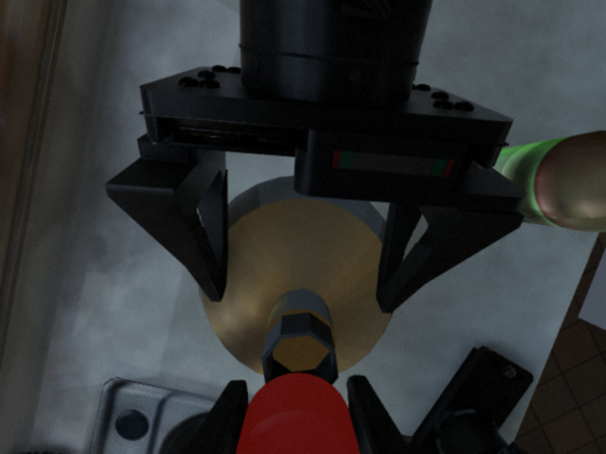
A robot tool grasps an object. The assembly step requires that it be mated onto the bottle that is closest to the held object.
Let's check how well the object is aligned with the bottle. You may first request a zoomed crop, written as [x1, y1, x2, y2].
[210, 254, 410, 454]
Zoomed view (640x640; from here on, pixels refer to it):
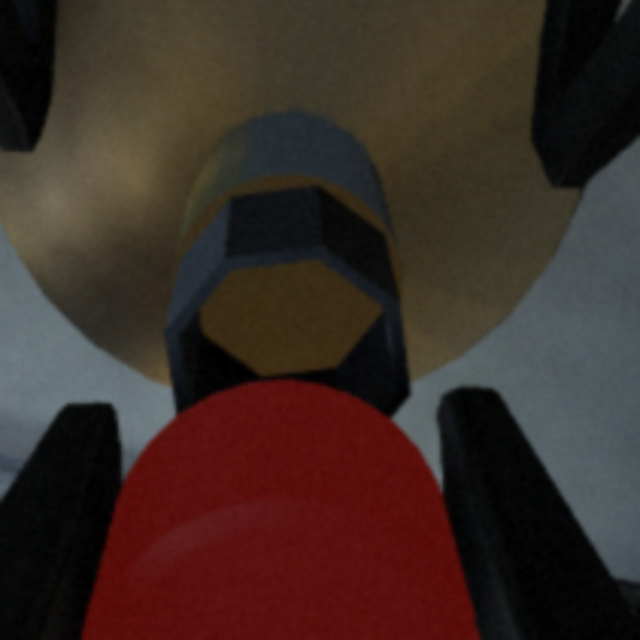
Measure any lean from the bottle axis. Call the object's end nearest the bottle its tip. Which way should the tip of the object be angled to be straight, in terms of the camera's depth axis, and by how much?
Toward the camera, 6°
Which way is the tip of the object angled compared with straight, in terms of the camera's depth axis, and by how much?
Away from the camera, 6°
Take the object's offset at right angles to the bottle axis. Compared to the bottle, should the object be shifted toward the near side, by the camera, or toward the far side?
Toward the near side, 11.0 mm.
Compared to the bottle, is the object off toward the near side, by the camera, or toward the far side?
Toward the far side, 11.0 mm.
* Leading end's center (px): x=280, y=537
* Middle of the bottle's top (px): x=288, y=364
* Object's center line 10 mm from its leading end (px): x=280, y=611
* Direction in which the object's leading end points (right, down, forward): [-0.02, -0.01, 1.00]
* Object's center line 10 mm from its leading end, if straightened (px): x=280, y=624
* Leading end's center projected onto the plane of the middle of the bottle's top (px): x=280, y=461
